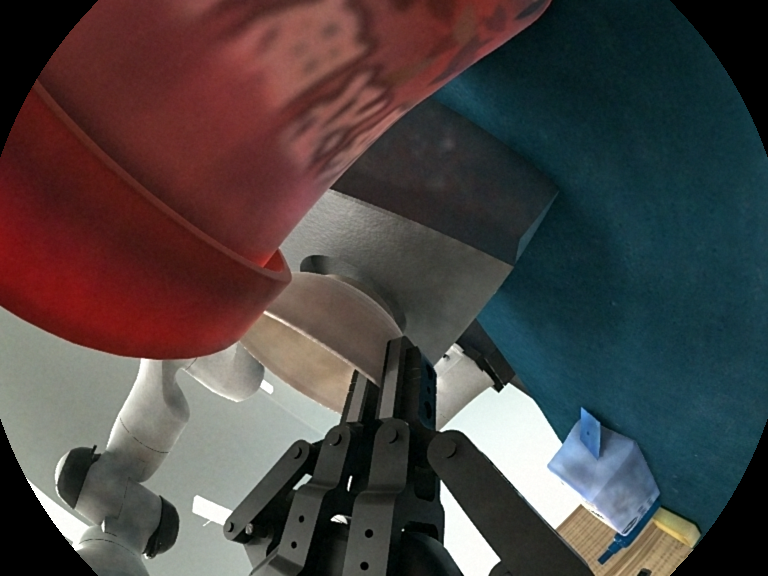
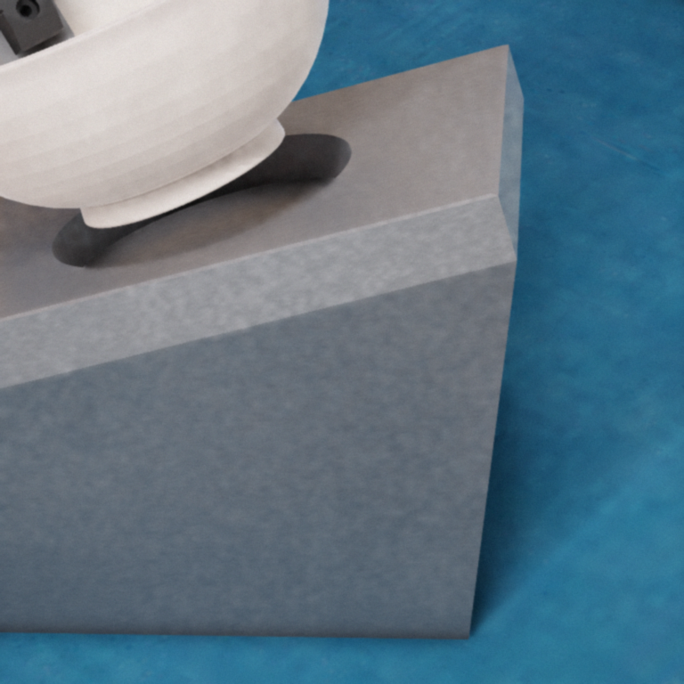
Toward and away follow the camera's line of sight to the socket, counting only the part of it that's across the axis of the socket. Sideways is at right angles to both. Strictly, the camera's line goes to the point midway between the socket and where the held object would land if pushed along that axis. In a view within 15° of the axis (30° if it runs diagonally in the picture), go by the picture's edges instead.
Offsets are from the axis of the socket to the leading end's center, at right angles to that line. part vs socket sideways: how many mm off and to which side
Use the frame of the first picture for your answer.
4.0 mm, right
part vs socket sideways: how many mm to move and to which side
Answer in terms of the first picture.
4.0 mm, left
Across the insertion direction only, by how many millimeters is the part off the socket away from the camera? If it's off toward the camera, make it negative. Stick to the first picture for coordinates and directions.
-5.1 mm
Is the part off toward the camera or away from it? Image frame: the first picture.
toward
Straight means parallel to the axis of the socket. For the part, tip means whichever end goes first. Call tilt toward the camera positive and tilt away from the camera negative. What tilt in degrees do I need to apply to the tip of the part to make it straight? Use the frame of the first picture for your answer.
+6°
